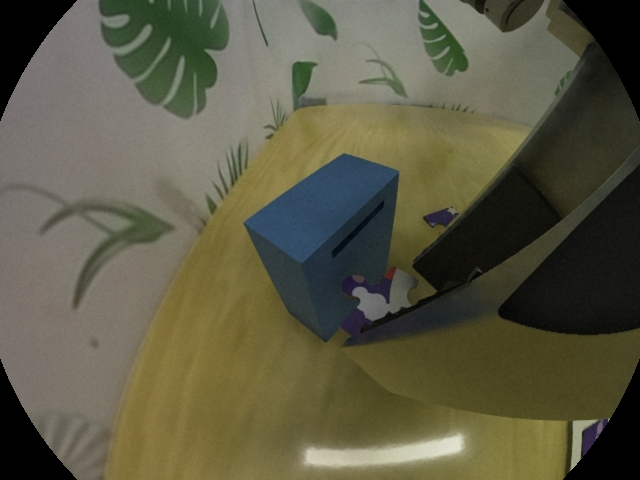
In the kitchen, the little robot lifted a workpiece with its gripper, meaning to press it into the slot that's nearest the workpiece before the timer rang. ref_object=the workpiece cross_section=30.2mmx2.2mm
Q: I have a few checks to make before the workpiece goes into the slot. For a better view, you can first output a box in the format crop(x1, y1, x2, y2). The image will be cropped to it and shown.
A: crop(200, 110, 470, 380)
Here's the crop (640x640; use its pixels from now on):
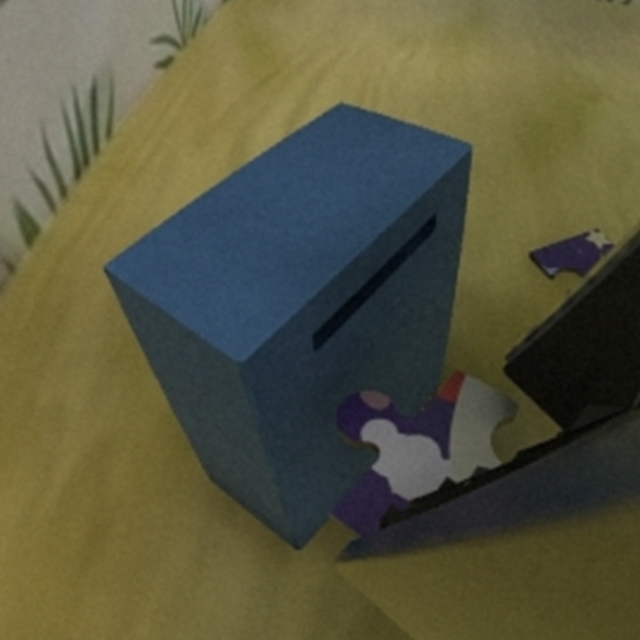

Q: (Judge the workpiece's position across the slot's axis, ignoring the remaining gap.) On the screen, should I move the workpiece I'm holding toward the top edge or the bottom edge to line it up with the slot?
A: top

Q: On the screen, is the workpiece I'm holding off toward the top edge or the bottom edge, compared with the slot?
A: bottom

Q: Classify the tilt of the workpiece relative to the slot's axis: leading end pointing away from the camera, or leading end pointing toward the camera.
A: away

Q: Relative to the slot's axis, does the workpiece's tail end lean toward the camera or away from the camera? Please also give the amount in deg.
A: toward, 5°

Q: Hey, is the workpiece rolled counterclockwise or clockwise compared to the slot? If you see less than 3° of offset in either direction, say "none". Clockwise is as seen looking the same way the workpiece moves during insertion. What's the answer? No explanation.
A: none

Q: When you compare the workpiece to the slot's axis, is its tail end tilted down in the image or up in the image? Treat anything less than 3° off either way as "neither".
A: neither

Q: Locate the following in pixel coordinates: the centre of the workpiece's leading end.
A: (343, 404)

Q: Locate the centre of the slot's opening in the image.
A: (381, 276)

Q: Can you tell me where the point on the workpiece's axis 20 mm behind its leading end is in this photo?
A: (454, 473)

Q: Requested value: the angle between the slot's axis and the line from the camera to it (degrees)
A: 66°

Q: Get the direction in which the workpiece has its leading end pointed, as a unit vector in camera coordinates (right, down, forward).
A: [-0.71, -0.40, 0.58]

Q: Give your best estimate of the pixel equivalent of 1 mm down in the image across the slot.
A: 6.8

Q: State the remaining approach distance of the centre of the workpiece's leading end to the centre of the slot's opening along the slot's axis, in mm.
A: 3.2 mm

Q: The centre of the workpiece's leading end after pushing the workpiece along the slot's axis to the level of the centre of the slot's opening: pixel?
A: (327, 394)

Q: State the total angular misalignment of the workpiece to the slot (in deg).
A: 5°
